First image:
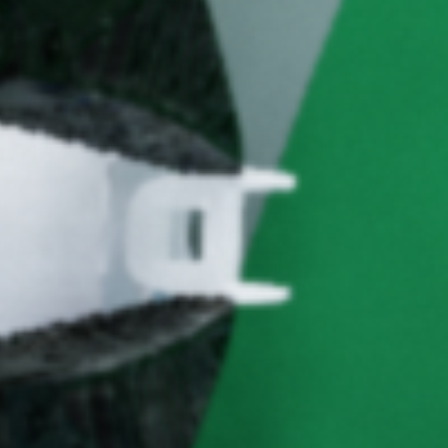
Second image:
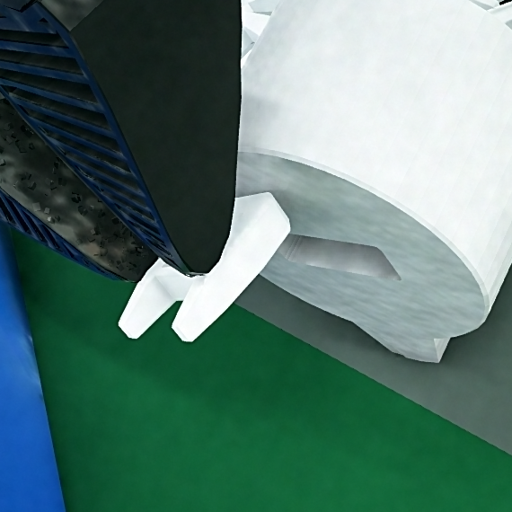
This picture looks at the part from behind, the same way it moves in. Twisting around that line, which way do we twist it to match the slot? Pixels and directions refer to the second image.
Clockwise.
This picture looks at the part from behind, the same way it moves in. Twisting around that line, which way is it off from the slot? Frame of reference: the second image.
Counterclockwise.
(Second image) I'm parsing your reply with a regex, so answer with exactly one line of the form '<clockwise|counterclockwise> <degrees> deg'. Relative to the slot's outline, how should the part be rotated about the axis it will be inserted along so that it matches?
clockwise 18.1 deg
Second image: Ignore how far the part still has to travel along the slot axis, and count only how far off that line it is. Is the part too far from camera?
No
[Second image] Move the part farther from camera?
Yes
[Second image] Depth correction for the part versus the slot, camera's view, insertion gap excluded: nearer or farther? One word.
farther
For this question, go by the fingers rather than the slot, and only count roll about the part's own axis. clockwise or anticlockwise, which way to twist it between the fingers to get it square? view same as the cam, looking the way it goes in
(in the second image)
anticlockwise
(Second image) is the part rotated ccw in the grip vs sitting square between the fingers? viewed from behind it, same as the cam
no
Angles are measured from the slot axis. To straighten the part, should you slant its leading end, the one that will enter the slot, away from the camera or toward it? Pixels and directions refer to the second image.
toward
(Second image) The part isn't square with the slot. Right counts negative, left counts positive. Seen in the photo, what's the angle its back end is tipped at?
13.9°
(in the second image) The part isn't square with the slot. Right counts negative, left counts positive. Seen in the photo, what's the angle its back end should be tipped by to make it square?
-13.9°
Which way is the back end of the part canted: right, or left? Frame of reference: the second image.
It's canted left.
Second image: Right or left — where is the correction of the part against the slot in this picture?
Right
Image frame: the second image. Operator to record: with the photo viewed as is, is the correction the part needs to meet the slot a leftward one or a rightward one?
Rightward
